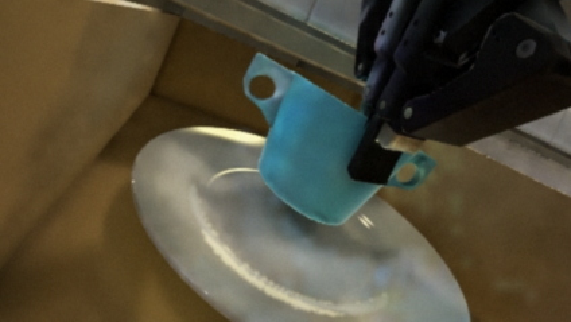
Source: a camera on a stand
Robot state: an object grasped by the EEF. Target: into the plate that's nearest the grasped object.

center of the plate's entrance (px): (309, 204)
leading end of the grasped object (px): (300, 191)
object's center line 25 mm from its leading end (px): (319, 159)
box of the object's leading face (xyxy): [257, 161, 342, 227]
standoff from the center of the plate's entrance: 6 mm
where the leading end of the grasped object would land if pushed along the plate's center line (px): (296, 199)
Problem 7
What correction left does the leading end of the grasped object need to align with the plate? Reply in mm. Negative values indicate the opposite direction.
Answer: -9
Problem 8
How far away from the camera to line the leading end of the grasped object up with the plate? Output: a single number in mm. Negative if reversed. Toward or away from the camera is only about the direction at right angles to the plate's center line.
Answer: 3
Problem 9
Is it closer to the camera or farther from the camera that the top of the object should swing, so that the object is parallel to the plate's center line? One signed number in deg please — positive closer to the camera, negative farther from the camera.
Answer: 5
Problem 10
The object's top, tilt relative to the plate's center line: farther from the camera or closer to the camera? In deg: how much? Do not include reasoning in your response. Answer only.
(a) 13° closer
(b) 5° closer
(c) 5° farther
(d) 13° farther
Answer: c
